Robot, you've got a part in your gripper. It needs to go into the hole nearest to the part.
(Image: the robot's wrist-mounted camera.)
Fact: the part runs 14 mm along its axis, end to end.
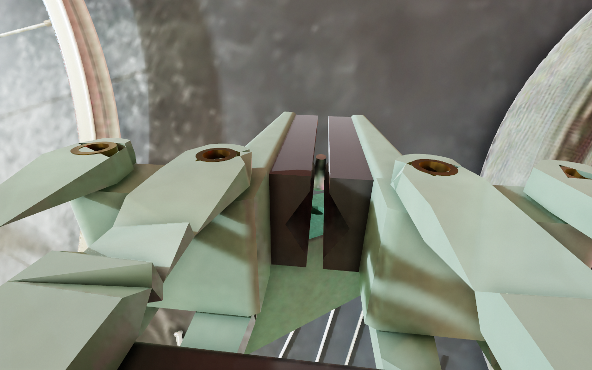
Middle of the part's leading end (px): (318, 187)
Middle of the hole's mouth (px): (317, 210)
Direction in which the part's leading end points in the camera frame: [-0.02, 0.78, 0.62]
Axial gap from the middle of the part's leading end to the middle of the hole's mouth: 9.4 mm
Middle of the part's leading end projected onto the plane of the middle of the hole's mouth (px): (316, 210)
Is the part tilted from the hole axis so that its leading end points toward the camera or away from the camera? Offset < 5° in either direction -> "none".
Away
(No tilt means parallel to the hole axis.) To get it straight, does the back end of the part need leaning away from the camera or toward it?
Away from the camera
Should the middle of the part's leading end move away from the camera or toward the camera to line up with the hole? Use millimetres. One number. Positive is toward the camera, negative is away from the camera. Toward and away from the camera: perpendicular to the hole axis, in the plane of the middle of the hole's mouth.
0.0
